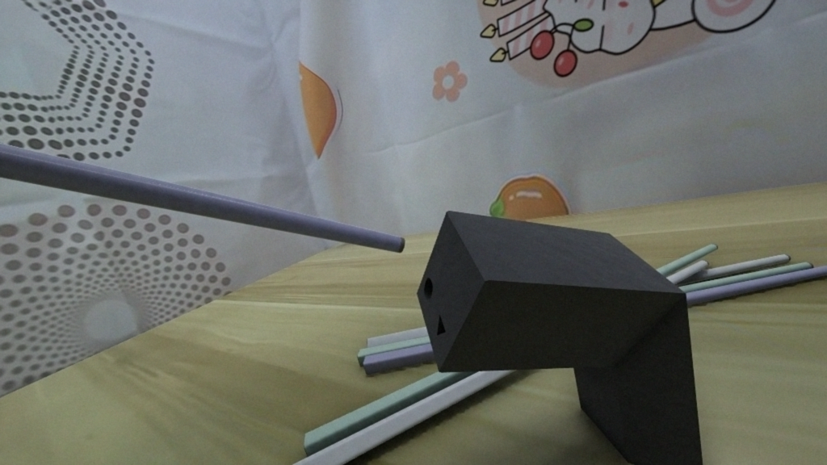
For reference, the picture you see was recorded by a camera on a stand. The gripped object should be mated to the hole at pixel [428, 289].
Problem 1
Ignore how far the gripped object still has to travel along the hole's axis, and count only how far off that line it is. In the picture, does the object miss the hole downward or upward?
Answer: It misses upward in the picture.
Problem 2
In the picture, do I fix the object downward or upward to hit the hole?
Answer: Fix it downward in the picture.
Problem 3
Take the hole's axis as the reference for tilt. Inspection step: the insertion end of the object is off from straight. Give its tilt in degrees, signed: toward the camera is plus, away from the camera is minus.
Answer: -2°
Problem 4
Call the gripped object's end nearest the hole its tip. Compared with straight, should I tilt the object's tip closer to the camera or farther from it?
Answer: Closer to the camera.
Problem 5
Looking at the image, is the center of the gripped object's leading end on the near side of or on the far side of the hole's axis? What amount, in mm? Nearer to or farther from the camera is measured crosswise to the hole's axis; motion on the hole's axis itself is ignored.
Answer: 2.7 mm to the near side
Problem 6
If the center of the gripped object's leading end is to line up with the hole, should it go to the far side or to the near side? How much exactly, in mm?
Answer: 2.7 mm to the far side
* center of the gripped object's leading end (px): (402, 245)
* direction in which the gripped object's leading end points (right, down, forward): [0.92, 0.21, 0.33]
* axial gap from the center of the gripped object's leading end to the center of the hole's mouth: 8.8 mm
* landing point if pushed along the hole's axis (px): (434, 248)
